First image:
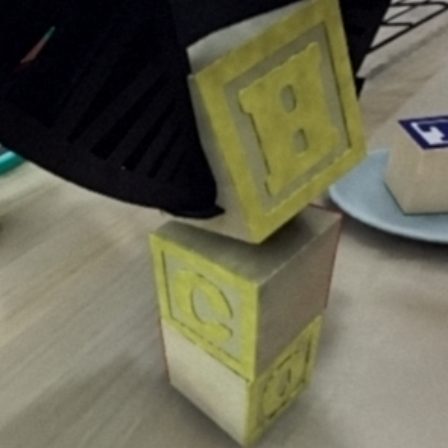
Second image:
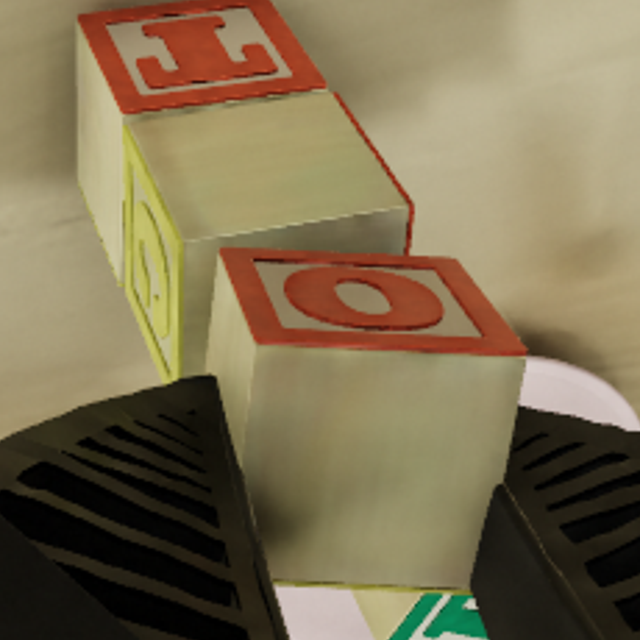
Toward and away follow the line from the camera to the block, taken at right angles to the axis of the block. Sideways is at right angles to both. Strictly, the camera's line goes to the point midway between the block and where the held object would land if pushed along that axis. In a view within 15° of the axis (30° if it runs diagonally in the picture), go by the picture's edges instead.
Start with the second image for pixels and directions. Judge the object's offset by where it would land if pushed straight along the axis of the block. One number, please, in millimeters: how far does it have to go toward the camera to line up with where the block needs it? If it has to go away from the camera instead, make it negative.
+2 mm
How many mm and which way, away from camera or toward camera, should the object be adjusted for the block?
2 mm toward the camera.
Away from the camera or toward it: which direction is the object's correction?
Toward the camera.
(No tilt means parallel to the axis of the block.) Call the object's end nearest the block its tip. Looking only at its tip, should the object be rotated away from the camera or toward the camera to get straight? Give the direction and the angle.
Toward the camera, 18.0°
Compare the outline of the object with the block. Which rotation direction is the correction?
Counterclockwise
